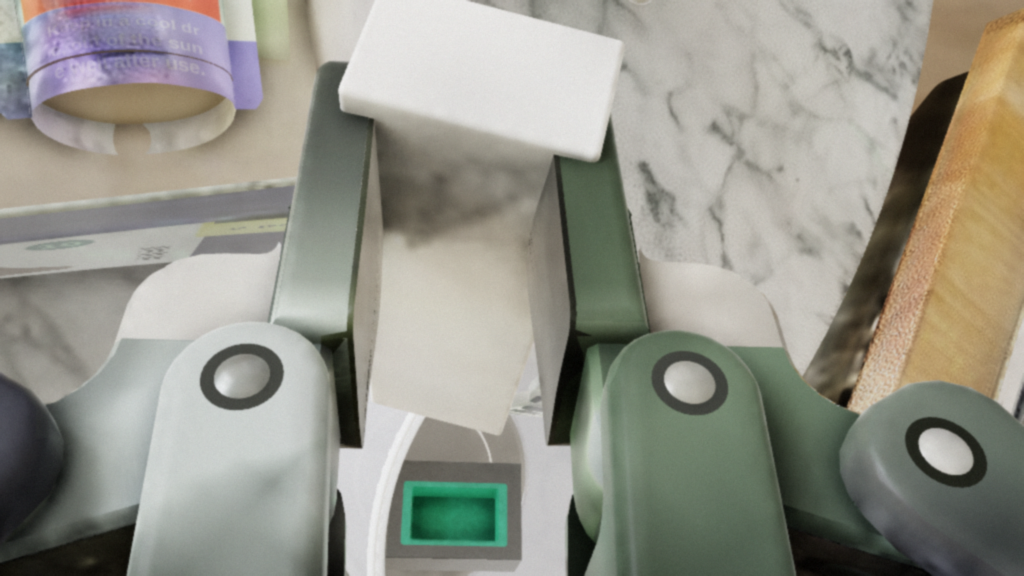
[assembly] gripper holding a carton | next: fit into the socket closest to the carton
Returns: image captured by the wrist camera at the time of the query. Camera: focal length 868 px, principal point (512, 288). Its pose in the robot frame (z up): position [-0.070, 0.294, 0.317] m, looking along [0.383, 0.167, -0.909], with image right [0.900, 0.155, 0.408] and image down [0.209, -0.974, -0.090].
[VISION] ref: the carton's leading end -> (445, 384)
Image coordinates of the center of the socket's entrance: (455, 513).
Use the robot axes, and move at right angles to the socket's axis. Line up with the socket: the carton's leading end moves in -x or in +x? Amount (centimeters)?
0.7 cm +x
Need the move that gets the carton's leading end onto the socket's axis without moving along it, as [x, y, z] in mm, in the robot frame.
[6.9, 1.1, 2.2]
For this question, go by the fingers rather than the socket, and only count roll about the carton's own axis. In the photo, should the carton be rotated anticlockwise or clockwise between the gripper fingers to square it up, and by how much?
It should be rotated 14° anticlockwise between the fingers.
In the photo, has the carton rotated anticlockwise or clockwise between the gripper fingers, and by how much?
It has rotated 14° clockwise between the fingers.
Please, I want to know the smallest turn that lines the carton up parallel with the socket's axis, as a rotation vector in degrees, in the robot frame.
[-2, 0, -1]
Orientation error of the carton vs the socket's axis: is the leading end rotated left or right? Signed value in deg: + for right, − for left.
0
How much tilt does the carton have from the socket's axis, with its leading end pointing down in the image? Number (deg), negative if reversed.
-2
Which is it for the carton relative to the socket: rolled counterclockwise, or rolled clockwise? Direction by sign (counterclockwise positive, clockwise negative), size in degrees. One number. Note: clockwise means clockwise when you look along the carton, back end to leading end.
-13
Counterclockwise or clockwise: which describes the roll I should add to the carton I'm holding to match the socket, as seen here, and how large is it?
Counterclockwise, 13°.
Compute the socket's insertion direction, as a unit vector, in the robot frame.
[0.34, -0.32, -0.89]
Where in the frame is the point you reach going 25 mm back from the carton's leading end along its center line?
(451, 335)
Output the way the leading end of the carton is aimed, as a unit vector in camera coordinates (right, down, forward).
[-0.11, 0.44, 0.89]
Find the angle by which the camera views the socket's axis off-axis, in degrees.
13
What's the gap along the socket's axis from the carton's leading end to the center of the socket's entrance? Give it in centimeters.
Unclear when looking along the axis: roughly 10.6 to 13.5 cm. A look from the side would settle it.
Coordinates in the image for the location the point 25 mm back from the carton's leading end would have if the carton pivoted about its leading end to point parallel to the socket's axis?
(451, 331)
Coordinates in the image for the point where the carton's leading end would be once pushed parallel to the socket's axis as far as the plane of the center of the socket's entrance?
(431, 513)
